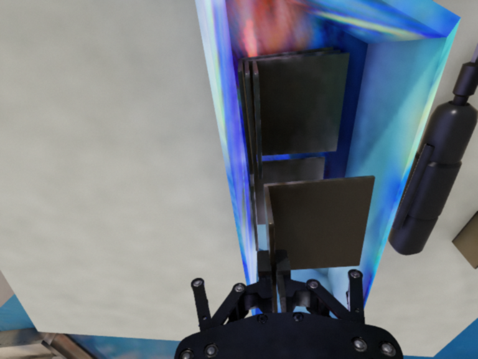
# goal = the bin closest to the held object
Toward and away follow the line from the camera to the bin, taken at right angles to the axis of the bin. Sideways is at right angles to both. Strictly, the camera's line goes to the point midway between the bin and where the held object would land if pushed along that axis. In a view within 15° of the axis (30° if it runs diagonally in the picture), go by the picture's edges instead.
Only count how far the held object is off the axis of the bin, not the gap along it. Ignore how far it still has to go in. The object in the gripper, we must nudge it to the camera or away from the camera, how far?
Away from the camera, 6.4 mm.
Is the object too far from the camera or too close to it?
Too close to the camera, by 6.4 mm.
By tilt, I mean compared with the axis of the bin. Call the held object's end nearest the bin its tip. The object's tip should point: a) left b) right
b
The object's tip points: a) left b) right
a
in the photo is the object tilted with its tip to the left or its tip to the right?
left
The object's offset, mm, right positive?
-1.2 mm
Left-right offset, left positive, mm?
1.2 mm
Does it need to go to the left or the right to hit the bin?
right
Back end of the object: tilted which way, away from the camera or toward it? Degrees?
Toward the camera, 4°
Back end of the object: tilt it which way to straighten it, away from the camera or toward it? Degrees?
Away from the camera, 4°
